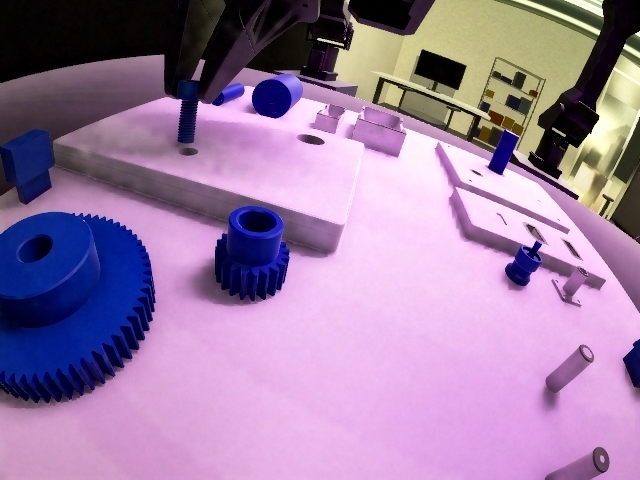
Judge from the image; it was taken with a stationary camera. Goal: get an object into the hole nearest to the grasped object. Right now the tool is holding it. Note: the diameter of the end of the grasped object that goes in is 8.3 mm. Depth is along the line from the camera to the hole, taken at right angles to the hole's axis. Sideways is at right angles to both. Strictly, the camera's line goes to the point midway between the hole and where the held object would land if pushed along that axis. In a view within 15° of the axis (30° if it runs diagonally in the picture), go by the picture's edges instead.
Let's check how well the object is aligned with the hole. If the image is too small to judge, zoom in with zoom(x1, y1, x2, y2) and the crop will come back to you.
zoom(130, 70, 240, 180)
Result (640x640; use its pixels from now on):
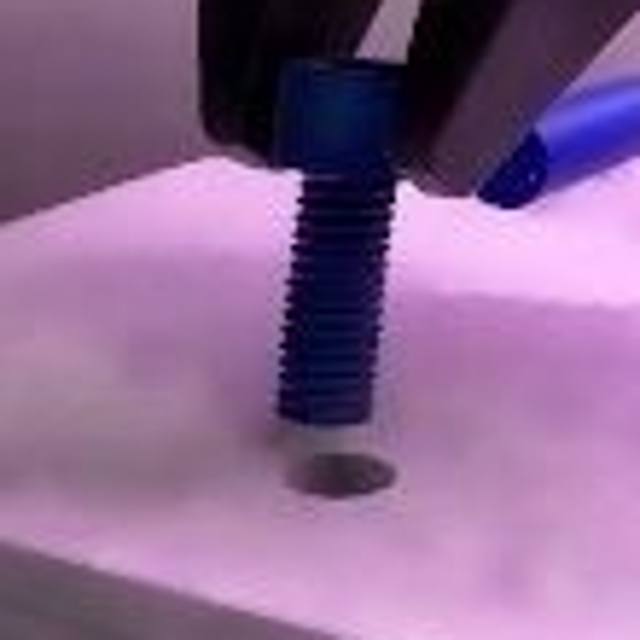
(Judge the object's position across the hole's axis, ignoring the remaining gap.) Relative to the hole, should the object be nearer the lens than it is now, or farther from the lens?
Nearer
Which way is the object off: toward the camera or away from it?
Away from the camera, 8 mm.
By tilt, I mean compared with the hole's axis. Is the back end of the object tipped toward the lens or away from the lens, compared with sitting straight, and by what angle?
Away from the lens, 4°
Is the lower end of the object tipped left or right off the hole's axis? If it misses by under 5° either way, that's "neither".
neither
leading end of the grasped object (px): [324, 414]
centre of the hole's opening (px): [337, 473]
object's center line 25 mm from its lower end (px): [360, 108]
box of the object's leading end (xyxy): [274, 400, 373, 430]
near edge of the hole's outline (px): [337, 496]
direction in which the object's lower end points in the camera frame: [-0.24, 0.83, 0.51]
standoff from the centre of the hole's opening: 2 mm
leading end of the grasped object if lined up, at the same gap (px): [338, 453]
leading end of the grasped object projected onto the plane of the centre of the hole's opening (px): [323, 433]
